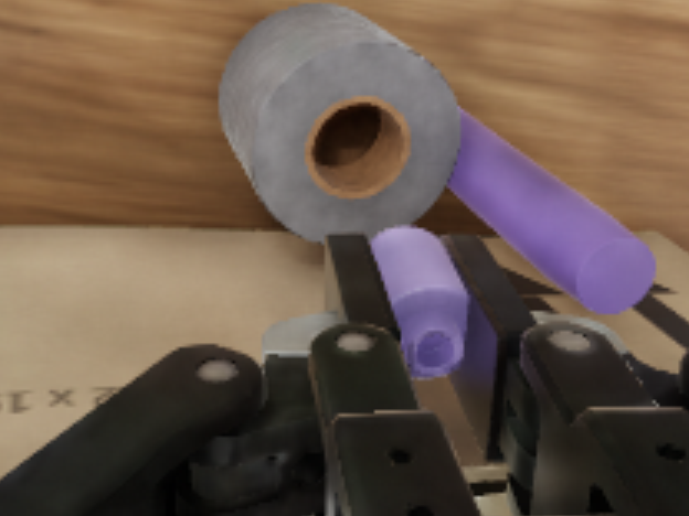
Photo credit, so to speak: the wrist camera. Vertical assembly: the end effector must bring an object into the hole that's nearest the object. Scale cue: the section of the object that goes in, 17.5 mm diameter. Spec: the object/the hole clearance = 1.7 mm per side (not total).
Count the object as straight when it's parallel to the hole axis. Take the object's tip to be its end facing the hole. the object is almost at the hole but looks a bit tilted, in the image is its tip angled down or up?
its tip is angled up.
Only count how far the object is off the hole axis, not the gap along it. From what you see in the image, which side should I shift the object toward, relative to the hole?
The right
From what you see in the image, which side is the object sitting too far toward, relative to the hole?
The left
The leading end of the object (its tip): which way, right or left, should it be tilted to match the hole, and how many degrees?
Left, 9°
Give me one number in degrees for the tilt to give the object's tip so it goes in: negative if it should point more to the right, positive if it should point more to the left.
+9°
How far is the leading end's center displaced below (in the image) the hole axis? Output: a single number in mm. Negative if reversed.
4.8
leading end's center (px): (402, 263)
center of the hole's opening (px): (358, 148)
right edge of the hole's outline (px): (403, 145)
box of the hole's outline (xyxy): [312, 103, 403, 191]
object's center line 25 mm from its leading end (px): (431, 350)
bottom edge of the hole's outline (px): (355, 192)
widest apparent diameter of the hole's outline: 95 px
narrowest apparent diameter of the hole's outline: 84 px
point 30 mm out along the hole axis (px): (405, 201)
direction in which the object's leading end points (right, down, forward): [-0.02, -0.44, 0.90]
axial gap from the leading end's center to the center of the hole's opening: 45.6 mm
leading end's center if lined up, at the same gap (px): (436, 236)
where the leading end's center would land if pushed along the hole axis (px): (330, 170)
